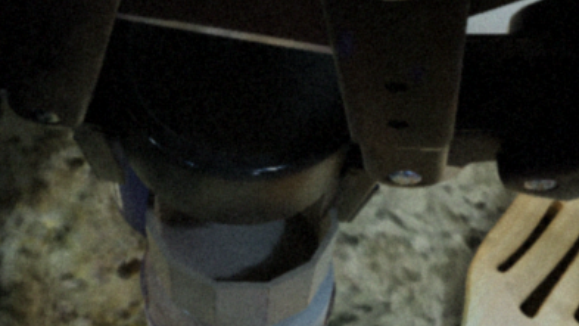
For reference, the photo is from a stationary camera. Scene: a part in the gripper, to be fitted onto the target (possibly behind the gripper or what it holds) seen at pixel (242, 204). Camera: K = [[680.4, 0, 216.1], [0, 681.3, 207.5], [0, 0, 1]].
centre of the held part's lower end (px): (235, 121)
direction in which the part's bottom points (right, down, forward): [-0.03, 0.41, 0.91]
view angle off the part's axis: 31.4°
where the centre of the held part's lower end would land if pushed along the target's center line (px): (234, 166)
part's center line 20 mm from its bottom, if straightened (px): (236, 41)
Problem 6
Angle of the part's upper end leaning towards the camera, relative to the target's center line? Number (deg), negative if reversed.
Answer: +11.2
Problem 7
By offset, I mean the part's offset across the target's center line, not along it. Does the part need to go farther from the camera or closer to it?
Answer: Closer to the camera, by 10 mm.
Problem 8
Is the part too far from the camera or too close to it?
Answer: Too far from the camera, by 10 mm.
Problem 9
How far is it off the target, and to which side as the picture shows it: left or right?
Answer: 2 mm to the left
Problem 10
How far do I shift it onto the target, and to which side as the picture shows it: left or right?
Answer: 2 mm to the right
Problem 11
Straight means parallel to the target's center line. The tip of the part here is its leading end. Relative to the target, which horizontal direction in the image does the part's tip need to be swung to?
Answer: Right
